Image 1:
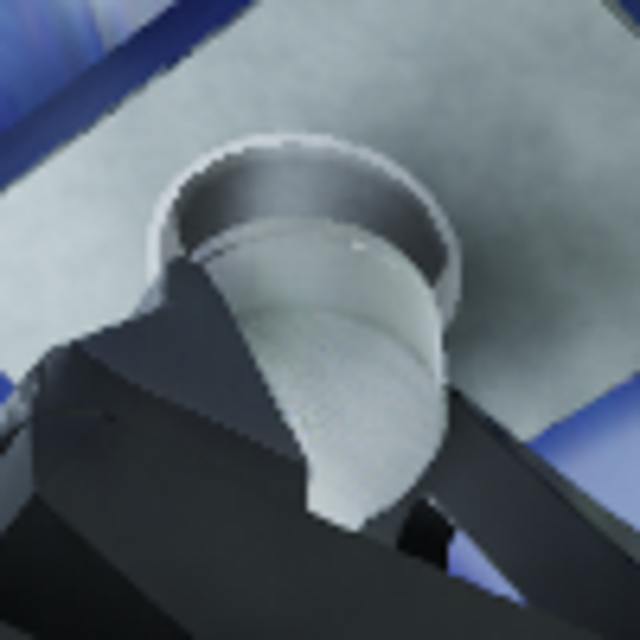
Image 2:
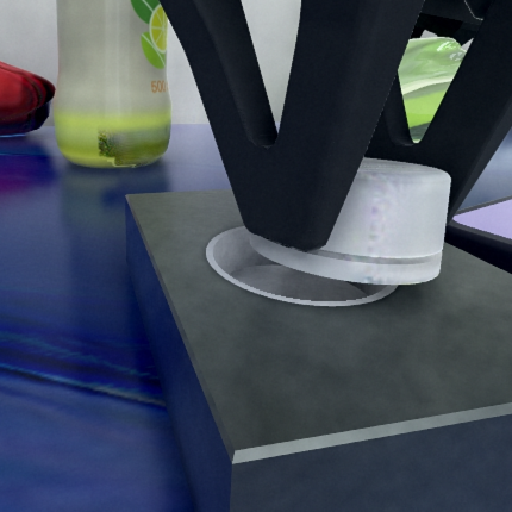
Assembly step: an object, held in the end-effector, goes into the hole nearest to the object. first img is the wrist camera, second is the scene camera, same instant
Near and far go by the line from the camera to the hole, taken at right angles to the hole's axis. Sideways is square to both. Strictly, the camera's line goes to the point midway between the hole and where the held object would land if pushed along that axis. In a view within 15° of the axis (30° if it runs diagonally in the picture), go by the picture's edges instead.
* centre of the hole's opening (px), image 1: (302, 268)
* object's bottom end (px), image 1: (297, 335)
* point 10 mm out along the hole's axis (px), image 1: (290, 322)
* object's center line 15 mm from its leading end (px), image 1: (296, 419)
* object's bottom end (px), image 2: (337, 250)
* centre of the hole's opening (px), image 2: (297, 256)
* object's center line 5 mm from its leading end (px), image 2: (340, 223)
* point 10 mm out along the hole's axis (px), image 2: (301, 206)
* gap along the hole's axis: 3.0 mm
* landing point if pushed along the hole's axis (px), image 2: (335, 265)
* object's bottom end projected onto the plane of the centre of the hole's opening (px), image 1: (300, 320)
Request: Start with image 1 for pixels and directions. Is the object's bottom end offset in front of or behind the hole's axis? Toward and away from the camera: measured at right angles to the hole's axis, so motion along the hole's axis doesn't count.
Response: behind
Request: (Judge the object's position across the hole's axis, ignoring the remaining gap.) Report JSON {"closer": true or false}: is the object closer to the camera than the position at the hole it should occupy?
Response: {"closer": false}
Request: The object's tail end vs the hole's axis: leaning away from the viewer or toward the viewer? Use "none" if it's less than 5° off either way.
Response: none
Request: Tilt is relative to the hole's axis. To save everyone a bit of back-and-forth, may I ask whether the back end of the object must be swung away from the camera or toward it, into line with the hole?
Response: Away
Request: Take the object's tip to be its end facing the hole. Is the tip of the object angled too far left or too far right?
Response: Too far left
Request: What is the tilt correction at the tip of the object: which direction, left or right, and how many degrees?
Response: Right, 7°
